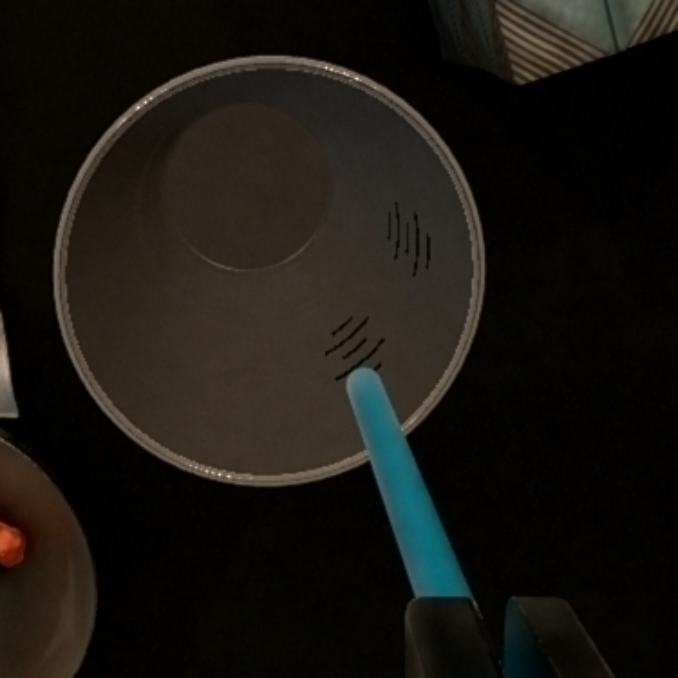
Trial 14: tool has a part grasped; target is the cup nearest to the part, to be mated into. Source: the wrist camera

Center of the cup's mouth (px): (270, 282)
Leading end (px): (363, 383)
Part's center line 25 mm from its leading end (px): (375, 417)
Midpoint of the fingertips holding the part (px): (480, 676)
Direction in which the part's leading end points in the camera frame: [-0.03, -0.36, 0.93]
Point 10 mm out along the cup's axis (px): (272, 290)

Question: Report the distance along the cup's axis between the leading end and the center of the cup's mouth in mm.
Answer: Unclear from nearly end-on: roughly 22 to 57 mm. A look from the side would help.
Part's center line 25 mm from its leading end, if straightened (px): (376, 415)
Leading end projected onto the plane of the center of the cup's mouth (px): (345, 340)

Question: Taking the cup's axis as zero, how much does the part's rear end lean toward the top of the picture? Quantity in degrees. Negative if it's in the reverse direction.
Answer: -1

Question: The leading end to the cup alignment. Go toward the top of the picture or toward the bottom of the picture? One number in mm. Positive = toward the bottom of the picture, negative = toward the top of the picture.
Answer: -13.5

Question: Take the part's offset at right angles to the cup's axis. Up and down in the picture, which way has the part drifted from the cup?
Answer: Down
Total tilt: 1°
